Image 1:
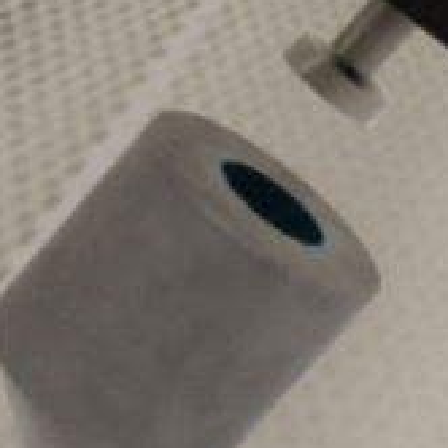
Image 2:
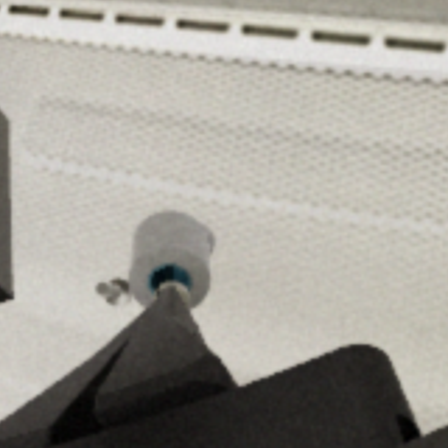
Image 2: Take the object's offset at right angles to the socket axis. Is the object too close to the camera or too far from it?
Too close

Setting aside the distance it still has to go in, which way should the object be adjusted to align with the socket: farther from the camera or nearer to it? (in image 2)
Farther

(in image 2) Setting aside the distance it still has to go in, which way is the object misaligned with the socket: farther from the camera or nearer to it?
Nearer
